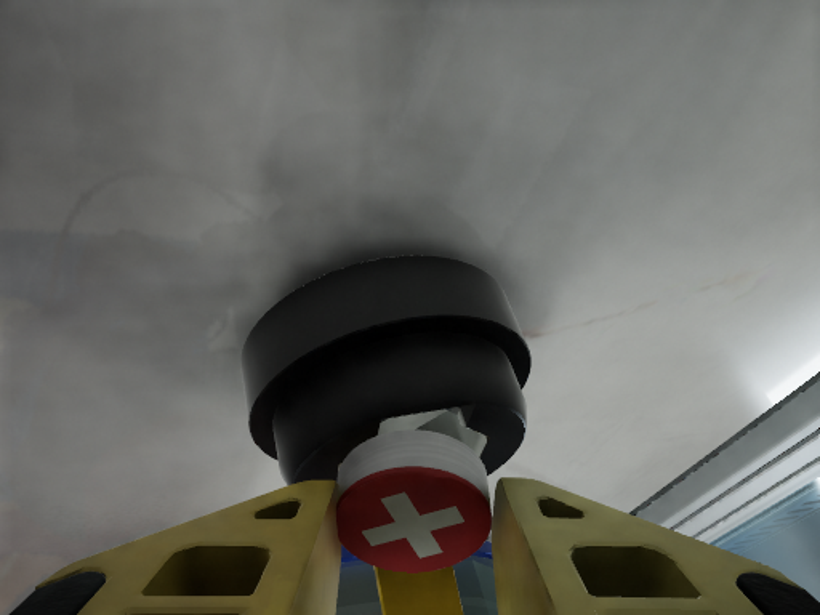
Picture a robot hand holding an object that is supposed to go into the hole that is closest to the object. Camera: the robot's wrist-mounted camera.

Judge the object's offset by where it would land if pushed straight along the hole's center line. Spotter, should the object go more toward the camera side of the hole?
No

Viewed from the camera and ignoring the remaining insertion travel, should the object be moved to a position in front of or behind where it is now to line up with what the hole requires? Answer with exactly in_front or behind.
behind

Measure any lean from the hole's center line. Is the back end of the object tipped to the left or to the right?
left

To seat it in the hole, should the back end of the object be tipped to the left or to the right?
right

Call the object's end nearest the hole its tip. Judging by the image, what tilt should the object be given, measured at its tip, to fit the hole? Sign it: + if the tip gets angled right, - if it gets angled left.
-11.6°

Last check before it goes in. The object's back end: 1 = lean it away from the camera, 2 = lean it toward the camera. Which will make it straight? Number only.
1

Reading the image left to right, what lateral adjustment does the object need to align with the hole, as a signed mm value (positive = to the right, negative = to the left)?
+1.0 mm

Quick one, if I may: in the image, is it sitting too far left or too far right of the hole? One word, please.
left
